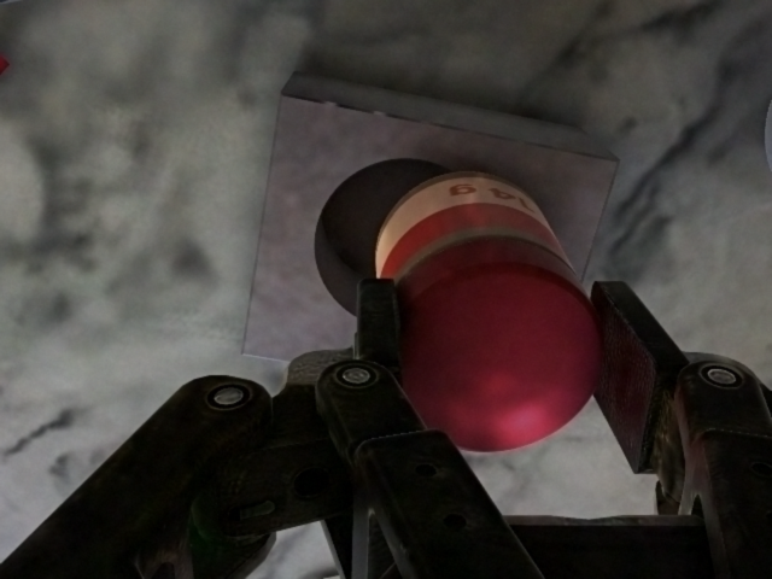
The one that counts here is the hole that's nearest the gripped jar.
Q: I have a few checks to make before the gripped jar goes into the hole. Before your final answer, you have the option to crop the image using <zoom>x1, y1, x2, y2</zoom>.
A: <zoom>260, 30, 700, 470</zoom>
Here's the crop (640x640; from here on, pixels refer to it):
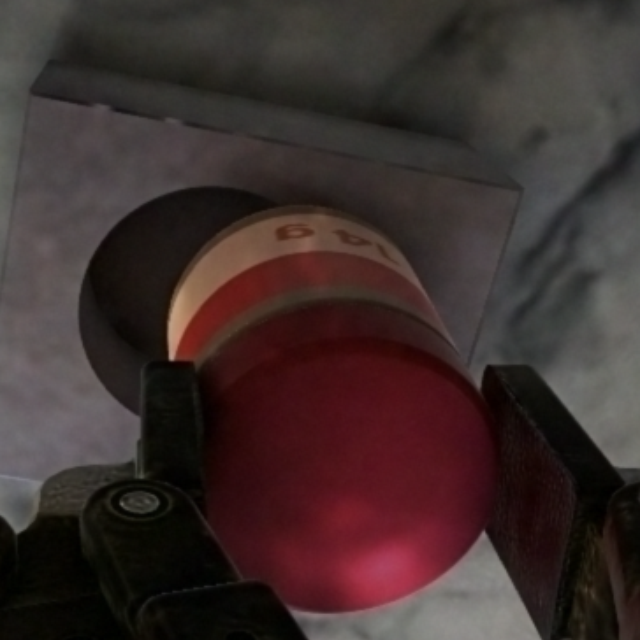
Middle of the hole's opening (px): [209, 315]
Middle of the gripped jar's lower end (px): [293, 321]
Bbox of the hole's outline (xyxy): [79, 187, 339, 434]
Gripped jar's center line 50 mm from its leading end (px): [338, 475]
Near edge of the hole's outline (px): [179, 189]
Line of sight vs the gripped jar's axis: 26 deg
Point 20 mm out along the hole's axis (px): [214, 356]
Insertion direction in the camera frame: [-0.02, -0.37, 0.93]
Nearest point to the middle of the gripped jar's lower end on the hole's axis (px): [210, 321]
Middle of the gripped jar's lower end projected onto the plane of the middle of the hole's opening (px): [291, 315]

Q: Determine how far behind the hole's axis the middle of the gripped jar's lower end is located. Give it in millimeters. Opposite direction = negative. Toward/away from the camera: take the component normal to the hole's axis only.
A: 3

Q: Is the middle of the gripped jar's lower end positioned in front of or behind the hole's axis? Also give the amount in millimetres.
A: Behind, 3 mm

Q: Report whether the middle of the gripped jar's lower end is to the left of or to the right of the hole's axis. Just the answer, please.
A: Right

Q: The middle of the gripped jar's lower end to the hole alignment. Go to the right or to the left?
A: Left

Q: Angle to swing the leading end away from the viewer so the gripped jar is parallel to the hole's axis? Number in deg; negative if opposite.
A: 6

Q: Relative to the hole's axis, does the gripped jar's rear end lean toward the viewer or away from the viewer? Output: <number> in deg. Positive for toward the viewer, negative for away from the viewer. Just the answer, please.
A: -6
